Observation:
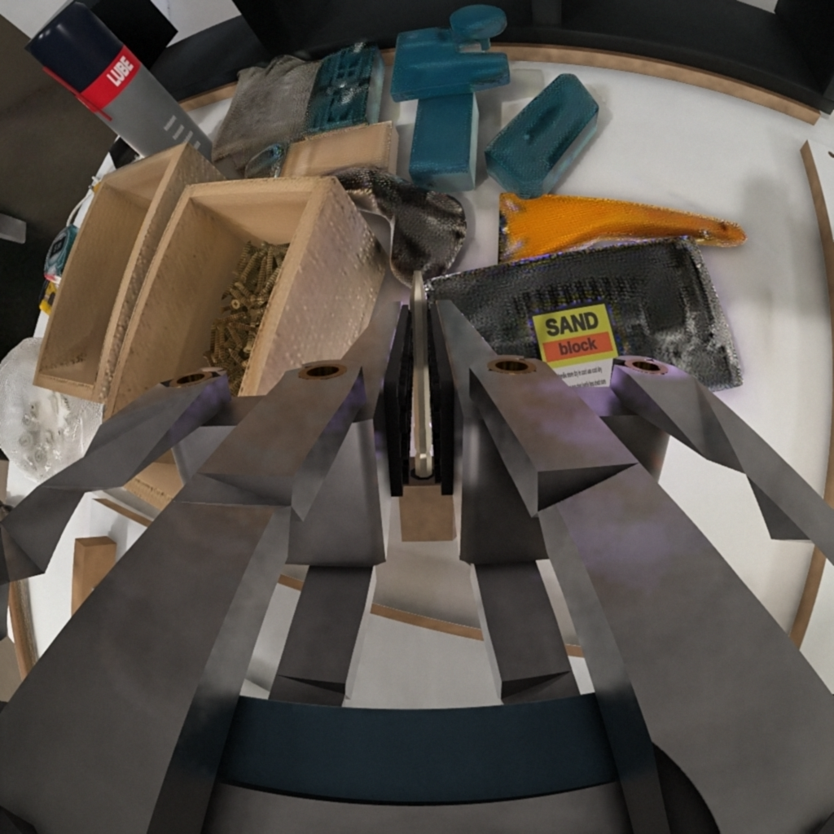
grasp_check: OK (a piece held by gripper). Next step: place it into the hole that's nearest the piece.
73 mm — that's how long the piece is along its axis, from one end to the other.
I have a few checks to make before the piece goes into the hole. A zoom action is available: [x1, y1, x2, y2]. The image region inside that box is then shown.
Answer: [370, 400, 510, 540]
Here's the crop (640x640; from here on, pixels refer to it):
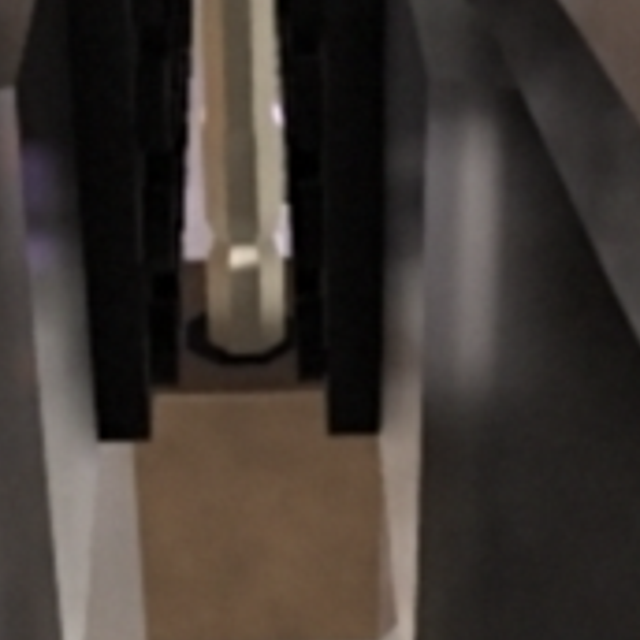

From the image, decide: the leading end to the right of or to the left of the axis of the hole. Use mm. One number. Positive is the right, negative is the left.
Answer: 0.4

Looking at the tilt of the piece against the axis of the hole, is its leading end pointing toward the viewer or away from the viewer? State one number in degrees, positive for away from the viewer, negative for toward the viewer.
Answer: 5

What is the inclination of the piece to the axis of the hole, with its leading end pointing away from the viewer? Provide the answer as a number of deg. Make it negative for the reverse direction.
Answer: 5

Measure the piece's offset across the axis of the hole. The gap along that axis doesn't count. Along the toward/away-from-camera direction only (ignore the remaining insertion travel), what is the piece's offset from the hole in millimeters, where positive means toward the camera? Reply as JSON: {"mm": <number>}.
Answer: {"mm": 2.6}

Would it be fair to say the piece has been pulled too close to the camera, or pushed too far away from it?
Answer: pulled
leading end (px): [246, 329]
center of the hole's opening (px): [241, 334]
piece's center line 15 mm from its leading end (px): [241, 175]
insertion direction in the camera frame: [0.03, 0.90, 0.44]
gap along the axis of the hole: 2.1 mm
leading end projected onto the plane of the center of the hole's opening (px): [247, 351]
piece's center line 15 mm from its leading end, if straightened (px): [242, 167]
